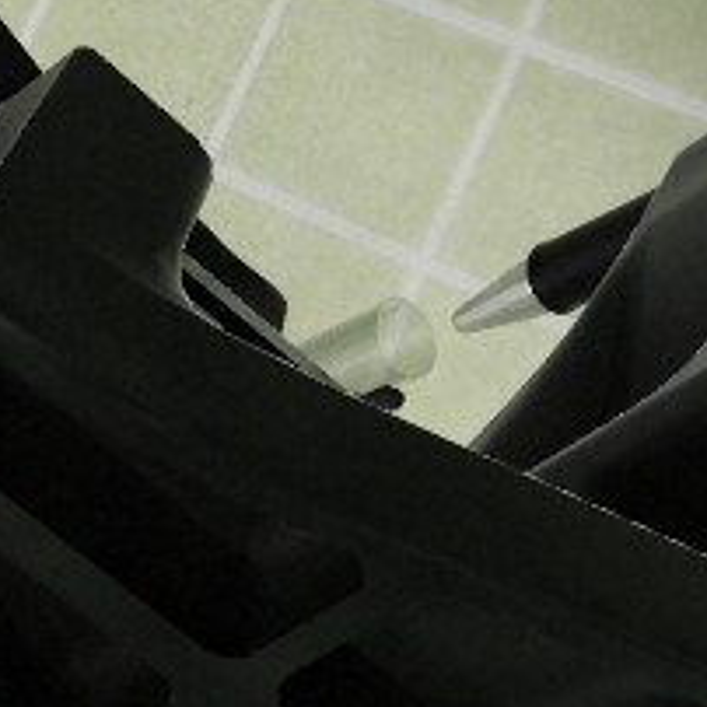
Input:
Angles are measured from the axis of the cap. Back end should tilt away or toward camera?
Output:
away
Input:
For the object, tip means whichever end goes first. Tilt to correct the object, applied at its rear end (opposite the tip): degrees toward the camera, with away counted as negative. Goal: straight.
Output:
-5°
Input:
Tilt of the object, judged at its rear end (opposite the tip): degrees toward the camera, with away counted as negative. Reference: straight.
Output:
5°
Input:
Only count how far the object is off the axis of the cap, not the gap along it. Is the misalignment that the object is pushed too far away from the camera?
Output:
Yes
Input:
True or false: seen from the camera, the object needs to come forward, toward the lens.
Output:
True
